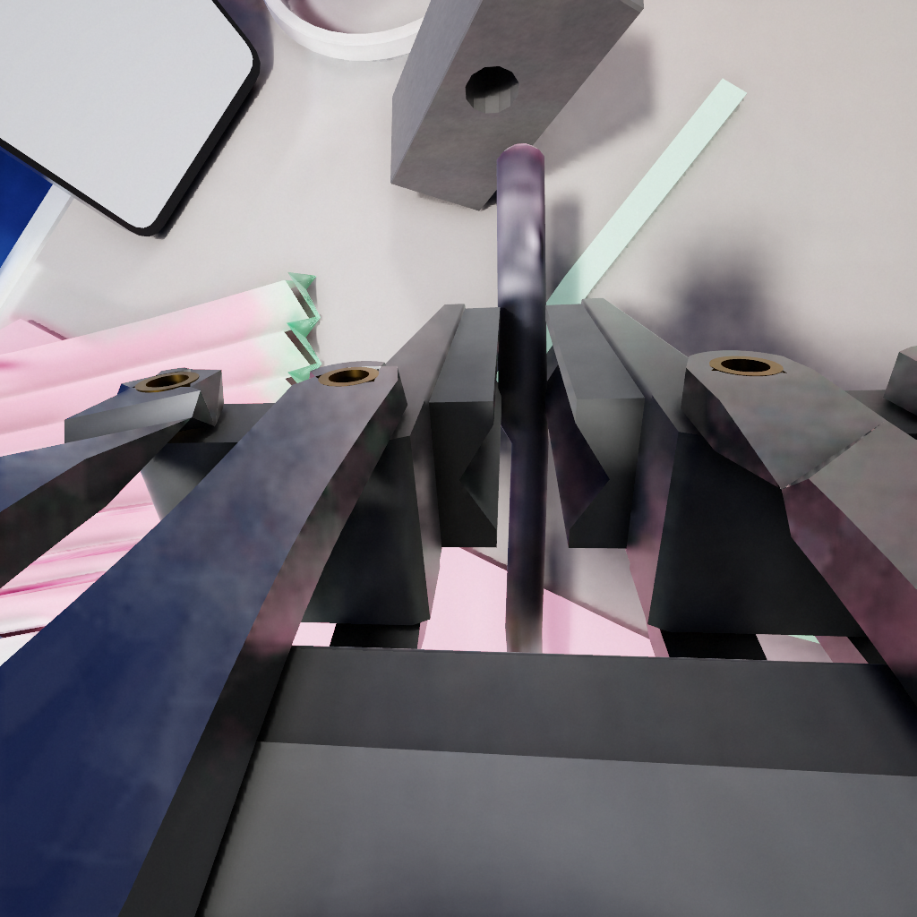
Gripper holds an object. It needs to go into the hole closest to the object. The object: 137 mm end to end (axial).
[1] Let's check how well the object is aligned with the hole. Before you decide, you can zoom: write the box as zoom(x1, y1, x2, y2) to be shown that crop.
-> zoom(260, 30, 630, 400)
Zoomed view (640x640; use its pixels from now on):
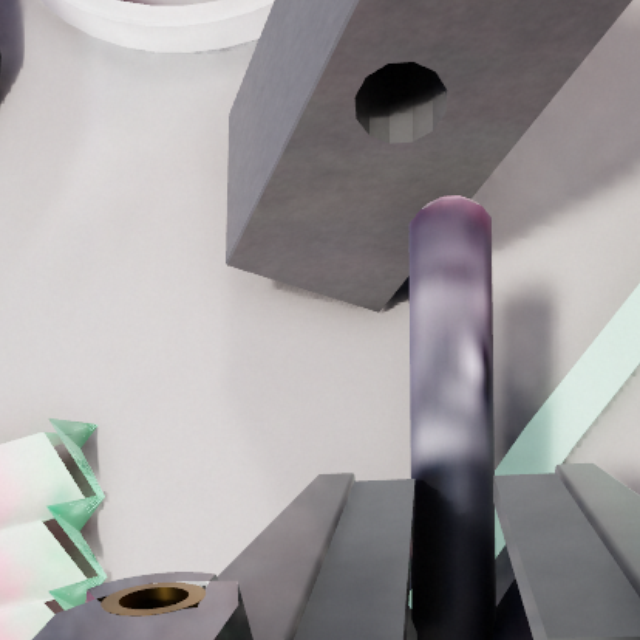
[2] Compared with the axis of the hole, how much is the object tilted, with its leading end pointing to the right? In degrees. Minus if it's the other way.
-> 1
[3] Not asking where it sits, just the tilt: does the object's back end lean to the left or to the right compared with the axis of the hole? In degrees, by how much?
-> 1° left
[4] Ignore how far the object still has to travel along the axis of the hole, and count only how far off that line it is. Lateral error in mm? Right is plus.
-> 6.4 mm
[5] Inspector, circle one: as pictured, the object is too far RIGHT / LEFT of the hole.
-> Right
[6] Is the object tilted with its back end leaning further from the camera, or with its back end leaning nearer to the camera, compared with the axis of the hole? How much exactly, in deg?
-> 6° further
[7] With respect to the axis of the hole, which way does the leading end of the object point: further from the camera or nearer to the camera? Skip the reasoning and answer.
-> nearer
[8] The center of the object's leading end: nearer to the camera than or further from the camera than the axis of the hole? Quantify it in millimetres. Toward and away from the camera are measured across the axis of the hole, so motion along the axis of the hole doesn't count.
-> 0.5 mm nearer
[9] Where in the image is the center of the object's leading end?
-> [450, 214]
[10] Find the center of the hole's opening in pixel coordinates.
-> [400, 104]
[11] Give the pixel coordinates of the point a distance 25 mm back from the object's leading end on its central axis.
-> [450, 400]
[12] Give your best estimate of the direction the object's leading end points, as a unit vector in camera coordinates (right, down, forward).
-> [0.00, -1.00, 0.04]
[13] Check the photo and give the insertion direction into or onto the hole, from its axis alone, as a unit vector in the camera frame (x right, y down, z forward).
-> [0.00, -0.99, 0.15]
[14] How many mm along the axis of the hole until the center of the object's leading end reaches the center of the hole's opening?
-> 17.6 mm
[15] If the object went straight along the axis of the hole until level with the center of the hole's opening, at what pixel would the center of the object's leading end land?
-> [448, 97]
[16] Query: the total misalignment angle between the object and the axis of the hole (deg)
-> 6
